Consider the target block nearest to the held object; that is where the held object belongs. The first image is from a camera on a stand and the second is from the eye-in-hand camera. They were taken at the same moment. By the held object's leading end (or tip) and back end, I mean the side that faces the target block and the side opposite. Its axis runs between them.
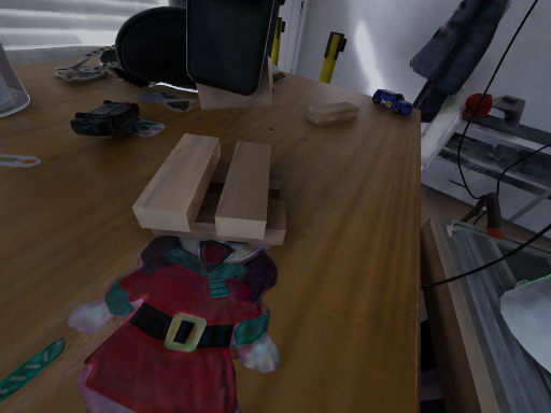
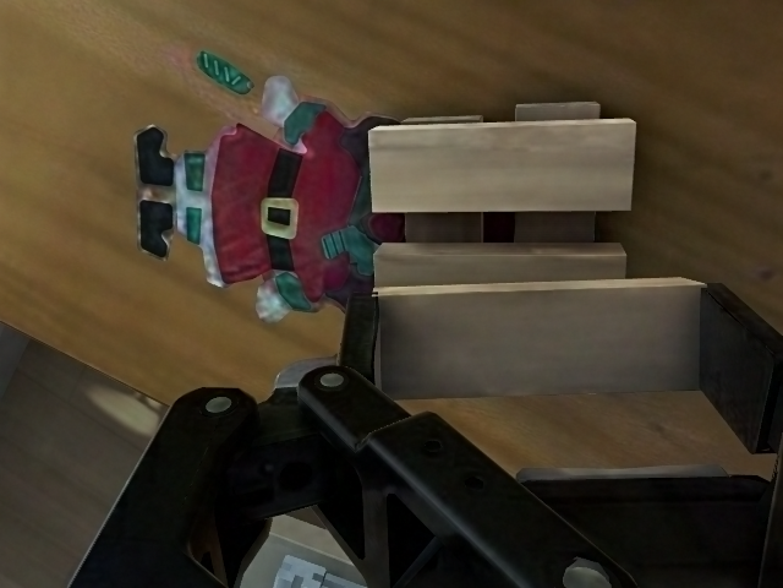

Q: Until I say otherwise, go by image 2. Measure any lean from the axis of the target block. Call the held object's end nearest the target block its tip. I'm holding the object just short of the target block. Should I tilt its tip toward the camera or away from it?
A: Toward the camera.

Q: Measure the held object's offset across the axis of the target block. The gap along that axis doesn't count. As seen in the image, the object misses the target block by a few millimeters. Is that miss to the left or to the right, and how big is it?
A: To the right, 9.2 mm

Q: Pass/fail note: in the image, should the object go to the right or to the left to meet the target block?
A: To the left

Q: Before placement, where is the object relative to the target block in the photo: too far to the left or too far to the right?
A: It's too far to the right.

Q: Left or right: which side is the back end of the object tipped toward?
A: Right

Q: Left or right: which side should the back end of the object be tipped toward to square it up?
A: Left

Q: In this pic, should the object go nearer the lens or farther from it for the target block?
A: Farther
